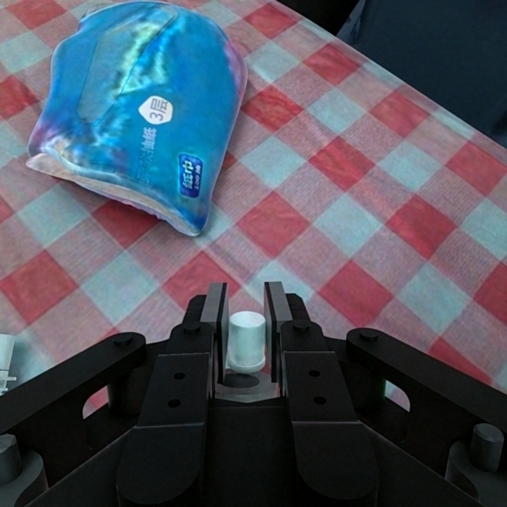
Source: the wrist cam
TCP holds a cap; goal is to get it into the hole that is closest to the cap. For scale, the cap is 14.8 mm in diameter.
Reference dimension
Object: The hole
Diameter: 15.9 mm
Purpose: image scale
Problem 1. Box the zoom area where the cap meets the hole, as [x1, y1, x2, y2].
[190, 290, 320, 420]
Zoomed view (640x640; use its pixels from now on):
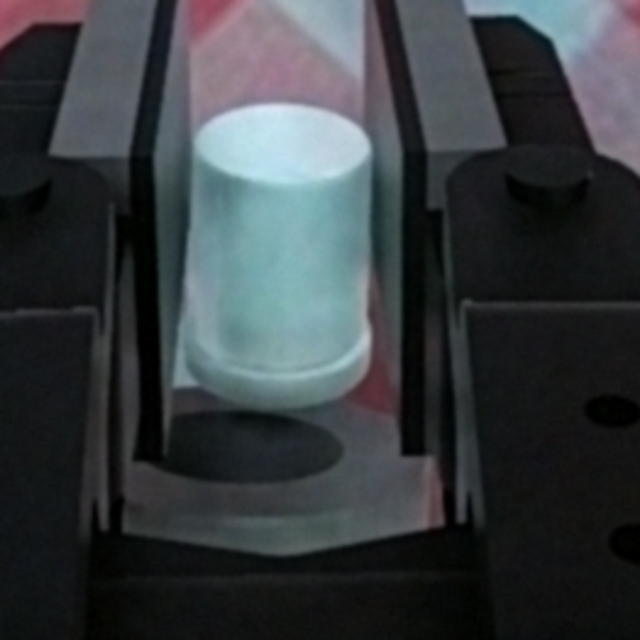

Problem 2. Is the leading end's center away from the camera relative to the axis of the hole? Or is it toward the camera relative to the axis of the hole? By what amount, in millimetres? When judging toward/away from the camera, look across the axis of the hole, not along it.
9 mm away

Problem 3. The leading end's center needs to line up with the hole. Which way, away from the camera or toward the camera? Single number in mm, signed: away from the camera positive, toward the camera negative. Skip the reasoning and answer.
-9

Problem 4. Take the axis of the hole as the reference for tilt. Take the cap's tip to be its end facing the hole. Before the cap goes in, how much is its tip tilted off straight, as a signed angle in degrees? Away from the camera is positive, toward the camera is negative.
+15.6°

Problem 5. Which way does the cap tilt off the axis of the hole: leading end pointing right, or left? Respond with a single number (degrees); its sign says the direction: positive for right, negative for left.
0.9

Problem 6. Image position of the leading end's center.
[275, 356]

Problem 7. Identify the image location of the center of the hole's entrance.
[237, 445]

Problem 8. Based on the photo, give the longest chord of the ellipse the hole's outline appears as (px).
213

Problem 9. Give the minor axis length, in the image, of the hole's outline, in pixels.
73

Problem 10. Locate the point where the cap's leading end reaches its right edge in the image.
[369, 359]

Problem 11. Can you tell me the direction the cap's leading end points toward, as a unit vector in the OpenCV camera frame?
[-0.03, 0.95, 0.30]

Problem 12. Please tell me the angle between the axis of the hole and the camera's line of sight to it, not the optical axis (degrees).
70.8

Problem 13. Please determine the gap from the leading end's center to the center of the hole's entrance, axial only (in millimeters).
4

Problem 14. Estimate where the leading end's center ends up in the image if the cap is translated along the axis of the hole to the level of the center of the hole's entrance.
[273, 405]
